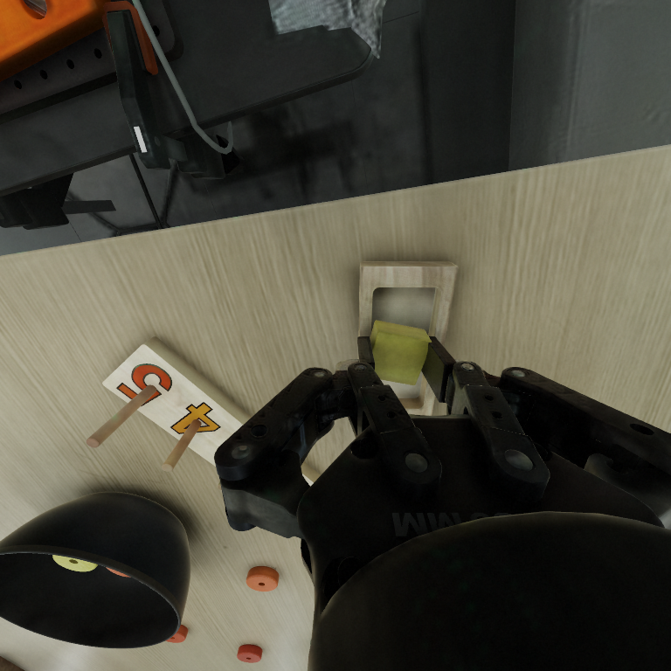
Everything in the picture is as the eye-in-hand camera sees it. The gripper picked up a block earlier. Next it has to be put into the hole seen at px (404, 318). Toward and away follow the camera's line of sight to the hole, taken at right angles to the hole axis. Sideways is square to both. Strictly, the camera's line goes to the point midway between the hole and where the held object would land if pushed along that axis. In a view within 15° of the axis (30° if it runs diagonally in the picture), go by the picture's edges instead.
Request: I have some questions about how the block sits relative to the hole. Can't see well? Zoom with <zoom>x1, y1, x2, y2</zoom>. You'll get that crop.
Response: <zoom>300, 260, 460, 420</zoom>
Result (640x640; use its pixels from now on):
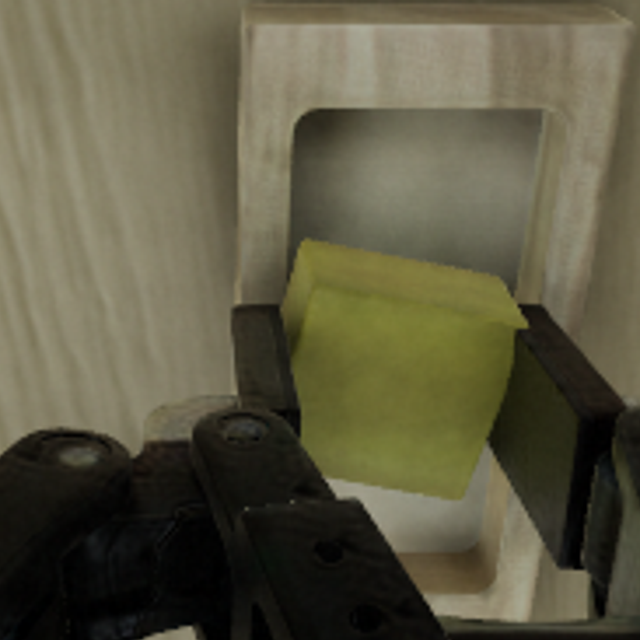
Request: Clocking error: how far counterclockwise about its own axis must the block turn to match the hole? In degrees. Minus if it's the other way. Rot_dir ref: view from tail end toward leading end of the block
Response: 11
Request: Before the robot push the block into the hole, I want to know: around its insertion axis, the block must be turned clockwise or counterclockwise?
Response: Counterclockwise
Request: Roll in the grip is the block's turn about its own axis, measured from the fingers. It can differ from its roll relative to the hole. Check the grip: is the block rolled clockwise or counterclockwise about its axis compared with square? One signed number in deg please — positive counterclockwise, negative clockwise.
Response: -12
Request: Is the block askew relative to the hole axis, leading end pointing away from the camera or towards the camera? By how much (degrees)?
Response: 0°
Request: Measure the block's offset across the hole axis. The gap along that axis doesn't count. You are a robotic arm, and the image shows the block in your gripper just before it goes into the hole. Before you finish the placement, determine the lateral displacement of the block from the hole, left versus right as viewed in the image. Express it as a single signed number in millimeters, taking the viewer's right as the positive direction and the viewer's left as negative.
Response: -12.6 mm
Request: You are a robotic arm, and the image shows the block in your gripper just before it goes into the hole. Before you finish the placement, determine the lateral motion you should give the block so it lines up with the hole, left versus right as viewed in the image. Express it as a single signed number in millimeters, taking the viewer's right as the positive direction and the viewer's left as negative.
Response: +12.6 mm
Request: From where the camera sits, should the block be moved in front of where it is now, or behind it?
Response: in front
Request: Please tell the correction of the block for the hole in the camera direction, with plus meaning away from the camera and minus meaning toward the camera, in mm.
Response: -13.3 mm
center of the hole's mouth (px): (418, 232)
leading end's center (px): (373, 342)
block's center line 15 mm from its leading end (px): (389, 392)
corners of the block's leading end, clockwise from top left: (301, 235), (502, 274), (439, 441), (252, 406)
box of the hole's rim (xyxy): [280, 108, 572, 346]
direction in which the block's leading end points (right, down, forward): [0.03, -0.44, 0.90]
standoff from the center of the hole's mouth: 3.0 mm
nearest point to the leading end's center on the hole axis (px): (422, 240)
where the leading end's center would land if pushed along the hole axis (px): (370, 333)
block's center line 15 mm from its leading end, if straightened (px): (389, 391)
